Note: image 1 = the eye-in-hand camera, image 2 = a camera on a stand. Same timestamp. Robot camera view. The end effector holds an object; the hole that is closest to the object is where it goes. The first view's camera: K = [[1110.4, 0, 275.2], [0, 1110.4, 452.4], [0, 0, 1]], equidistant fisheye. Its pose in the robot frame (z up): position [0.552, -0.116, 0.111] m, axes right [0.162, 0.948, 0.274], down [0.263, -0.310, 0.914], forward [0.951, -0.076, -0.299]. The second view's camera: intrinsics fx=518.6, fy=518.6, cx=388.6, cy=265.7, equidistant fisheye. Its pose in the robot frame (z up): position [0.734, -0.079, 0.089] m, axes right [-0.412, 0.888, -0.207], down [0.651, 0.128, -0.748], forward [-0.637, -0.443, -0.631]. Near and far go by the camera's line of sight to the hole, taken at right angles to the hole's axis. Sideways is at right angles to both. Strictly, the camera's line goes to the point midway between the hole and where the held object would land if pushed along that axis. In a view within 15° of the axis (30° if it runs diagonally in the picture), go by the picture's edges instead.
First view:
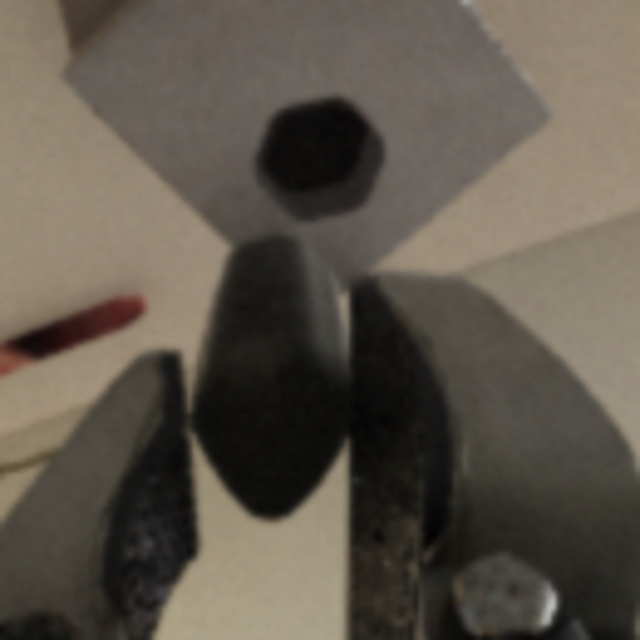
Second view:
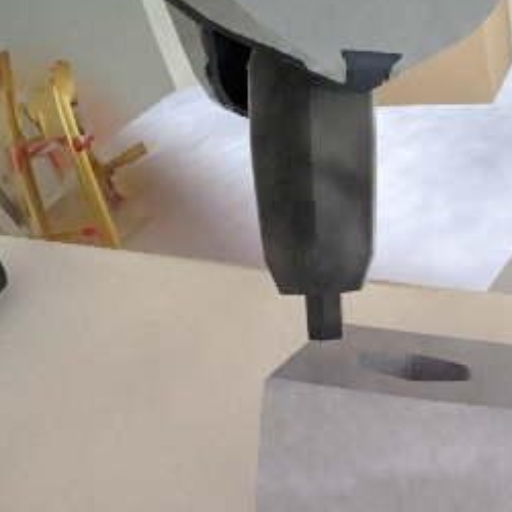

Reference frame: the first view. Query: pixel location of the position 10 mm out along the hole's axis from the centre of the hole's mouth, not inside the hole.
[329, 178]
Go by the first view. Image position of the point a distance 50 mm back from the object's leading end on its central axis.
[271, 466]
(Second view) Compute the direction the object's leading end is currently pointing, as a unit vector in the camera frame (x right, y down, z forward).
[0.05, 1.00, 0.07]
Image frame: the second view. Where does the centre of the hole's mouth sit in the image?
[413, 365]
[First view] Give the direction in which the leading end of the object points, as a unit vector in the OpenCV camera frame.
[0.01, -0.62, 0.78]
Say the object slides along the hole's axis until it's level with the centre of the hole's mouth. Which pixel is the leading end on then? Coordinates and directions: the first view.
[273, 241]
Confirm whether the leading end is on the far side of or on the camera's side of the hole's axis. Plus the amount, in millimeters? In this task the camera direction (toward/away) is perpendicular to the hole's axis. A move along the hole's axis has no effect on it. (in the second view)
camera's side, 3.9 mm
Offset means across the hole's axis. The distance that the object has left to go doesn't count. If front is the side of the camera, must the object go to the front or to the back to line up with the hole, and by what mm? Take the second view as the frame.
To the back, 3.9 mm.
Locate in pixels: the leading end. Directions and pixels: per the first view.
[275, 248]
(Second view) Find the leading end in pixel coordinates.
[326, 337]
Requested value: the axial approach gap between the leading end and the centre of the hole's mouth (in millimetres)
3.5 mm
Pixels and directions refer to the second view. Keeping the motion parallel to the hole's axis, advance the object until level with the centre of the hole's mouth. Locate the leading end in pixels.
[323, 360]
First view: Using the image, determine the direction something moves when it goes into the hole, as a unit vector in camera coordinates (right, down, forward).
[-0.09, -0.49, 0.86]
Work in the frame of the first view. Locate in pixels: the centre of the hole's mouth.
[320, 160]
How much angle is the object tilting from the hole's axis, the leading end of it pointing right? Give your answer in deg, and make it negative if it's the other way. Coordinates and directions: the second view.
10
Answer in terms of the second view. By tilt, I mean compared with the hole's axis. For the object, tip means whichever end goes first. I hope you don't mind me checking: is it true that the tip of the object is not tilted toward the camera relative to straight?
Yes
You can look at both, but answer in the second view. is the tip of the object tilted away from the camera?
yes
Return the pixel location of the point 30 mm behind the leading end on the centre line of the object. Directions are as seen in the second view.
[315, 131]
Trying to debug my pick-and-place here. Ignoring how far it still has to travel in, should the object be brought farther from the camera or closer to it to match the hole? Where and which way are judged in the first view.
Closer
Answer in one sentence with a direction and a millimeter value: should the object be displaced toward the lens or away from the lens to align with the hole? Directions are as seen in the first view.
It should be displaced 9.2 mm toward the lens.
